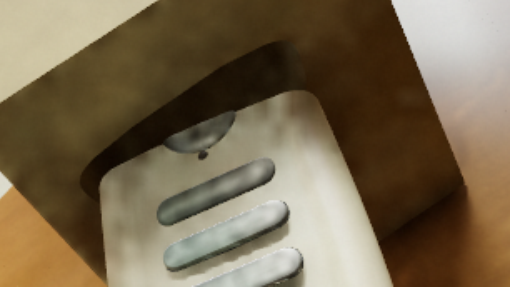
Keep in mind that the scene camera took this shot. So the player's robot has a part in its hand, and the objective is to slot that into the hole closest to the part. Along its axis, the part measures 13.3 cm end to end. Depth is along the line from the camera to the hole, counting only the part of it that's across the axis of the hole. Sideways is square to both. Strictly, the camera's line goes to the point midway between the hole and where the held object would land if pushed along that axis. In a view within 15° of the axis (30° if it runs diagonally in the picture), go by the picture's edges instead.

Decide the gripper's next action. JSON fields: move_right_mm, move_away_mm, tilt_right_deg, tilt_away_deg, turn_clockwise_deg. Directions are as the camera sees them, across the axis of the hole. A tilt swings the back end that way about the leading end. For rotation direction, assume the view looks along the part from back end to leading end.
{"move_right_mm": -0.3, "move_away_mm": -0.3, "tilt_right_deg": 13, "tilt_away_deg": 0, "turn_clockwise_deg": 0}
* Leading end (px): (214, 152)
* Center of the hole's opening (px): (200, 132)
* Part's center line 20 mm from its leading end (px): (234, 228)
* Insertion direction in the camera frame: [-0.43, -0.56, 0.71]
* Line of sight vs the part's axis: 49°
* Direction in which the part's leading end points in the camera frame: [-0.22, -0.67, 0.71]
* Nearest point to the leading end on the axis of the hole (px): (212, 152)
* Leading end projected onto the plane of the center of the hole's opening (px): (202, 132)
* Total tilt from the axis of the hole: 13°
